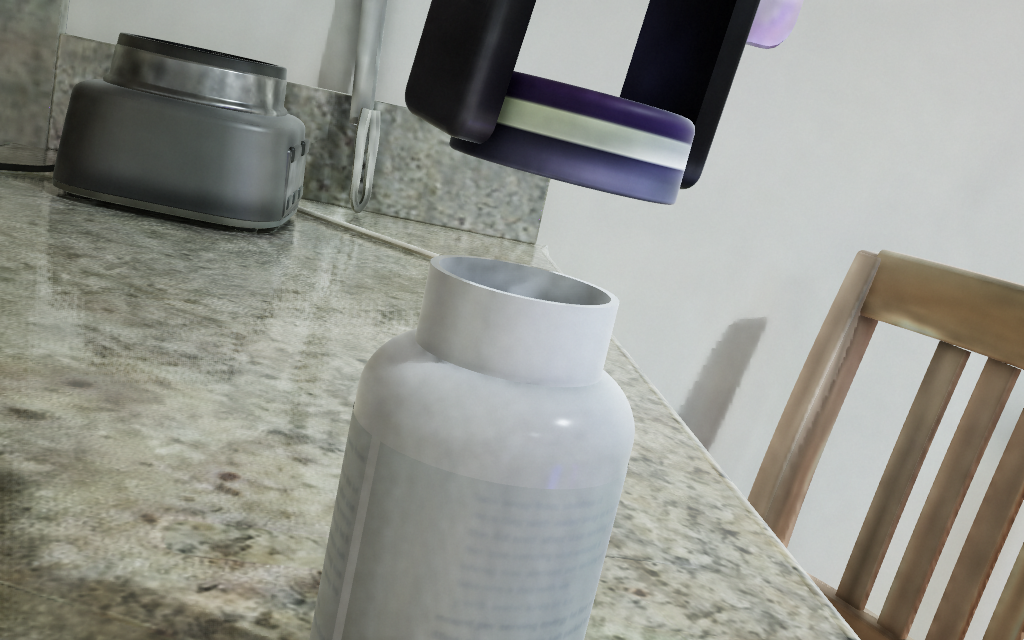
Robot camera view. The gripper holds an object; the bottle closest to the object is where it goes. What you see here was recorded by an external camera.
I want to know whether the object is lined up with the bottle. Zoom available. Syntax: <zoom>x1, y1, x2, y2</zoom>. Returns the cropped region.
<zoom>350, 0, 790, 440</zoom>
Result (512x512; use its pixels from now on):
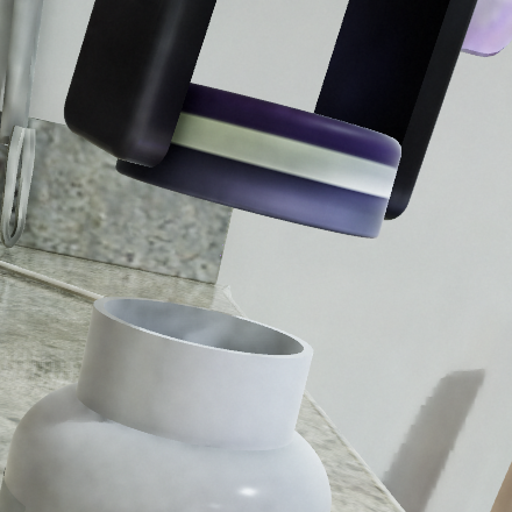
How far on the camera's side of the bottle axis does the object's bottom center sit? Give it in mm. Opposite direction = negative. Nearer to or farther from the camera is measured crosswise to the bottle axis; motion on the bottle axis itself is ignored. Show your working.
Bottom at (246, 204), bottle at (204, 325)
Gap along the axis ≈ 19.2 mm
Pushed straight on, it lands at (218, 329)
Its miss has a component of 0.1 px nearer to the camera
Scale that way ≈ 1.13 px/mm
Offset = 0.1 / 1.13 = 0.1 mm
Answer: 0.1
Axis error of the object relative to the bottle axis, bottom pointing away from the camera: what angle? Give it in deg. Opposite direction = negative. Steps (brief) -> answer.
If it were straight, the object would be seen about 86° from end-on
It's seen about 87° from end-on
Its top leans 87 - 86 = 1° further from the camera, so its bottom points nearer to the camera
Answer: -1
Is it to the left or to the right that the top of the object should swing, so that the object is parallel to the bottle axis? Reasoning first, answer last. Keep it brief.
Bottom at (246, 204)
10 mm back along its center line: (263, 137)
If it were straight, that would be at (261, 137)
The difference has a component of 2.4 px to the right
At about 6.84 px/mm, that's 2.4 / 6.84 = 0.4 mm
Its top leans asin(0.4 / 10) = 2° that way, so its bottom points to the left
Answer: left
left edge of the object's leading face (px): (115, 170)
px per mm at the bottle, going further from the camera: 1.1
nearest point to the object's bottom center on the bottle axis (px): (231, 201)
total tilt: 2 degrees
